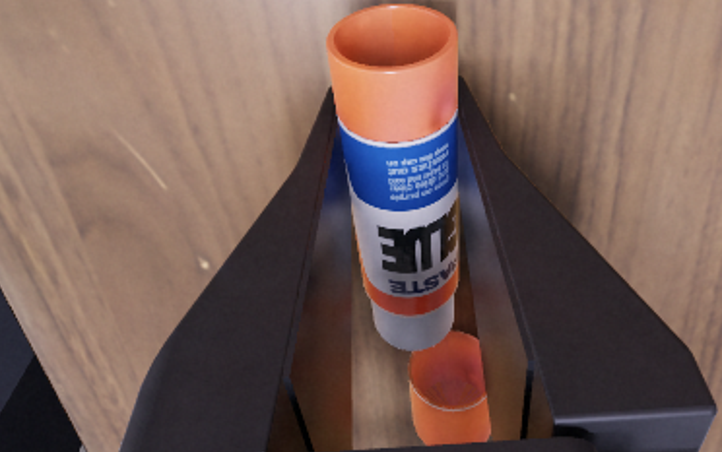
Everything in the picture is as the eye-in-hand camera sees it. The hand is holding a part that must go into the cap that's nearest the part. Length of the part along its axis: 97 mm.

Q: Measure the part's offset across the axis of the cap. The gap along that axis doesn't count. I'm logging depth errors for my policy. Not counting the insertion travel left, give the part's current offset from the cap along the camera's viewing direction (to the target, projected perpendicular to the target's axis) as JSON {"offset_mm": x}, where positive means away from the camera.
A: {"offset_mm": 2}
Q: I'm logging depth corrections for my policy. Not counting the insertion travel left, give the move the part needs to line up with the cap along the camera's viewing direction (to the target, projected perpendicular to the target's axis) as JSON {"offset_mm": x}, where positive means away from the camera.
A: {"offset_mm": -2}
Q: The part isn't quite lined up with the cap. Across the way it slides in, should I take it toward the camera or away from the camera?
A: toward
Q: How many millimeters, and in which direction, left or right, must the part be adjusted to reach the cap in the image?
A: 11 mm, right
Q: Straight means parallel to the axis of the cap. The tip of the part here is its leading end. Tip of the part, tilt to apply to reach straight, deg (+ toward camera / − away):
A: 8°
